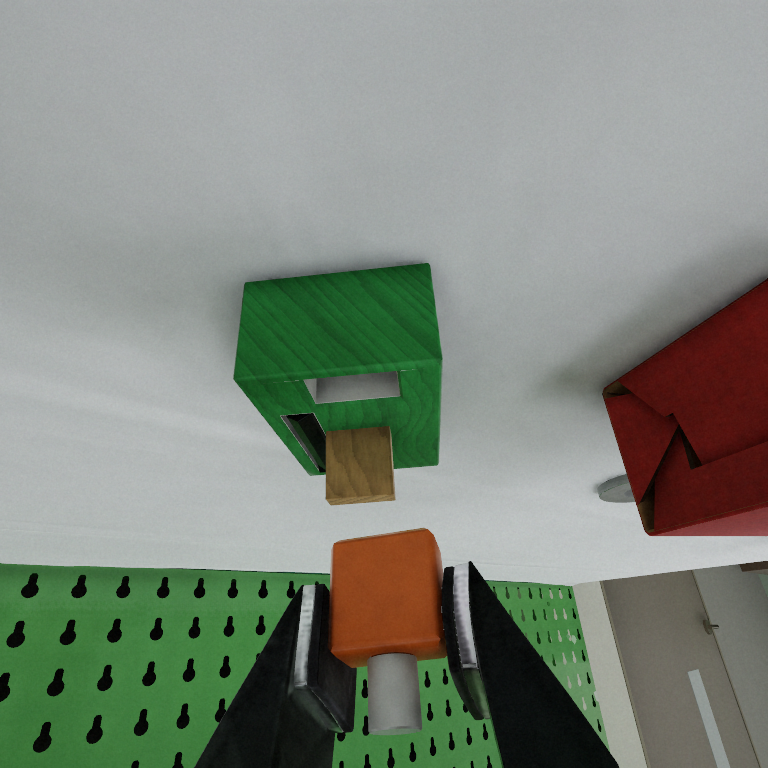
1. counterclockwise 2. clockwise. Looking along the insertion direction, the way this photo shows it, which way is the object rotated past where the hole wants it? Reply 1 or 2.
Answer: 1

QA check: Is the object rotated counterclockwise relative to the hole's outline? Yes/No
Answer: Yes

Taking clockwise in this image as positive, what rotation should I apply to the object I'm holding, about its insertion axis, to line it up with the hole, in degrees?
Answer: +8°

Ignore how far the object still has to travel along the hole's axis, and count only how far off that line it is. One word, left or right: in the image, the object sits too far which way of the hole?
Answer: right

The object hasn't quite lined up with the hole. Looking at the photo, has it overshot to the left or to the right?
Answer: It has overshot to the right.

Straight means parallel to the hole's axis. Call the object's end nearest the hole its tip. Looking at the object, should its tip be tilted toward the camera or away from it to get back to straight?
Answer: toward

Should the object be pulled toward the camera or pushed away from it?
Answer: pushed

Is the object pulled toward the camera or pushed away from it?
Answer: pulled
